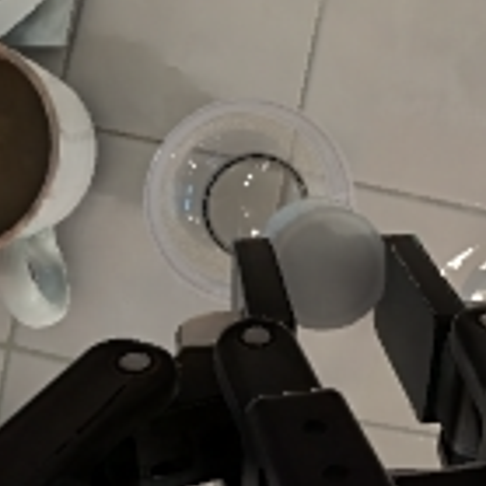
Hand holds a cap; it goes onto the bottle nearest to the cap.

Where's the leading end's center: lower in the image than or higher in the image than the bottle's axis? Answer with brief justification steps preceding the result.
Leading end at [315, 258], bottle at [257, 208]
Gap along the axis ≈ 25.8 mm
Pushed straight on, it lands at [302, 247]
Its miss has a component of 39.1 px toward the bottom of the picture
Scale that way ≈ 4.2 px/mm
Offset = 39.1 / 4.2 = 9.3 mm
Final answer: lower
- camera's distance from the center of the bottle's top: 20.3 cm
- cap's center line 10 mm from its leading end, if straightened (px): [321, 263]
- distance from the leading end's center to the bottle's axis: 14.4 mm
